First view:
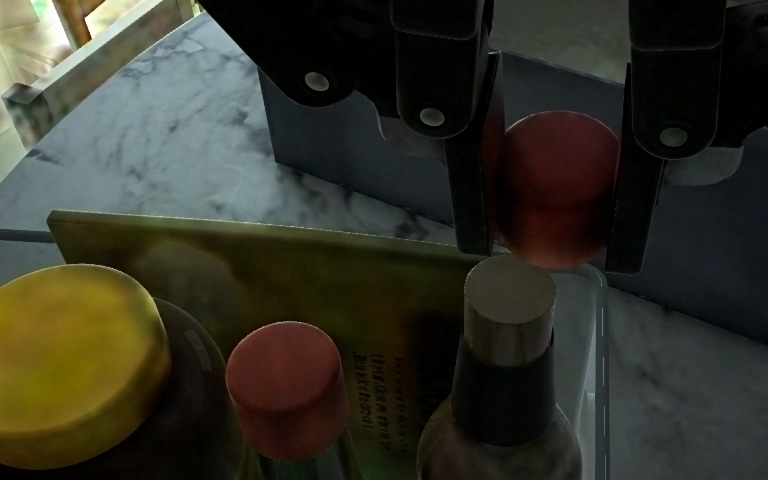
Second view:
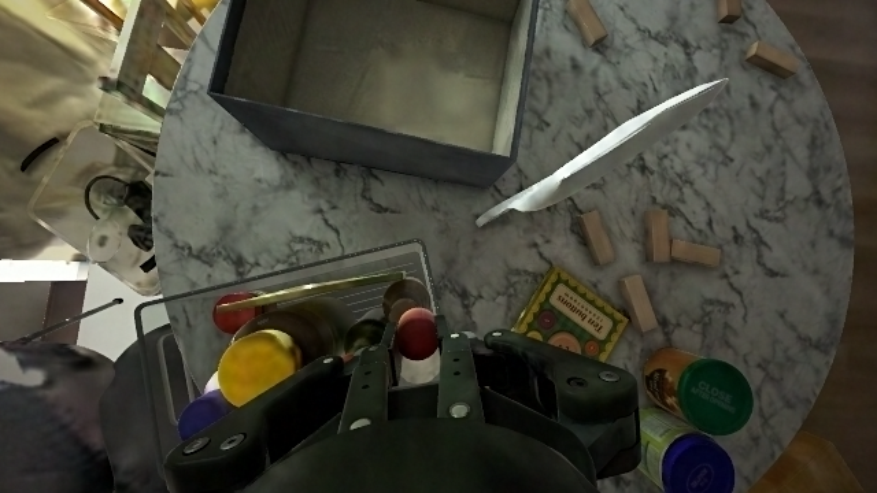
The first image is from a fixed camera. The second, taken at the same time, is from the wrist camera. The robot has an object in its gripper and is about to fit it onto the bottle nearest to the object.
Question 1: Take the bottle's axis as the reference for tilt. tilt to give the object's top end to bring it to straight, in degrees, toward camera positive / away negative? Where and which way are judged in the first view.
-9°

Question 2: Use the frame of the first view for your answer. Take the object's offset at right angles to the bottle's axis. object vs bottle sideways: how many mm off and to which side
8.6 mm, right

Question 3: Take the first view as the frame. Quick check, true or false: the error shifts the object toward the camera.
True

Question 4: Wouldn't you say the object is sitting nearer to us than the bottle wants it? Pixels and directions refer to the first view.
Yes

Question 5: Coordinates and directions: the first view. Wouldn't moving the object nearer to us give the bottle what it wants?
No
